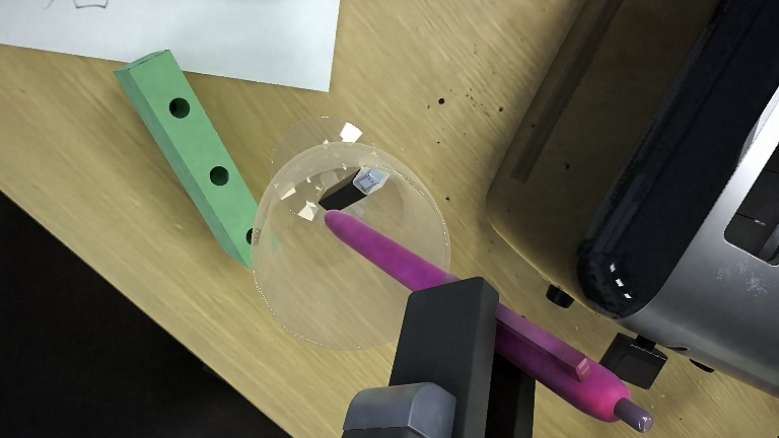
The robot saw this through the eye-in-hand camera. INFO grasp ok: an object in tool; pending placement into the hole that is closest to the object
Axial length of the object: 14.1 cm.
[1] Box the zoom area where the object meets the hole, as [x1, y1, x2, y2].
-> [120, 70, 390, 340]
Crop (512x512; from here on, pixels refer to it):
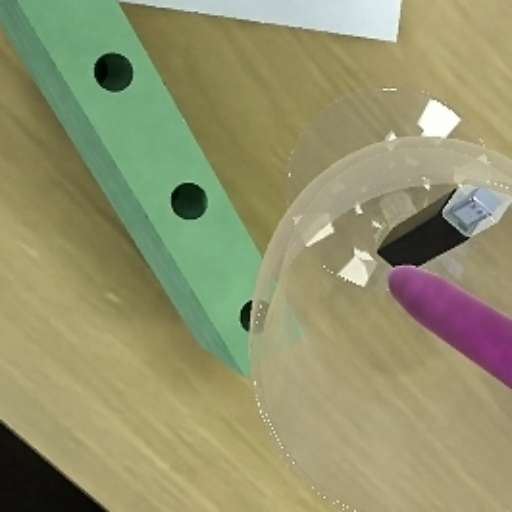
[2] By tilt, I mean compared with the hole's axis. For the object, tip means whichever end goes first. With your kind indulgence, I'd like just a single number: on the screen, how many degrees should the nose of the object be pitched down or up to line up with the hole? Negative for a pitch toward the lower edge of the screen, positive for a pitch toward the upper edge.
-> -6°
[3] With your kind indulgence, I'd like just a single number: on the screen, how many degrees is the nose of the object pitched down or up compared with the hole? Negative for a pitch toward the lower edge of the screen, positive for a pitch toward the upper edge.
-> +6°
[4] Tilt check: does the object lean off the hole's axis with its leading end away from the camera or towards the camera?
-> Away
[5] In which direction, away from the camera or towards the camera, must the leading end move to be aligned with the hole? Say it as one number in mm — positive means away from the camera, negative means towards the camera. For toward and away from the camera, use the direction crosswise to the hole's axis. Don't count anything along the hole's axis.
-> +5.9
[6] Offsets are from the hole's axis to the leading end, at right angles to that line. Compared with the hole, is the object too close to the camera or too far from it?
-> Too close
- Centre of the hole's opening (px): [189, 201]
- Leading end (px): [393, 274]
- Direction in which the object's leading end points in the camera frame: [-0.48, -0.26, 0.84]
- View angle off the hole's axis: 19°
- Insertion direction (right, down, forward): [-0.55, -0.18, 0.81]
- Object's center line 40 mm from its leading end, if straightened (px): [503, 317]
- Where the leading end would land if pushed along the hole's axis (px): [172, 190]
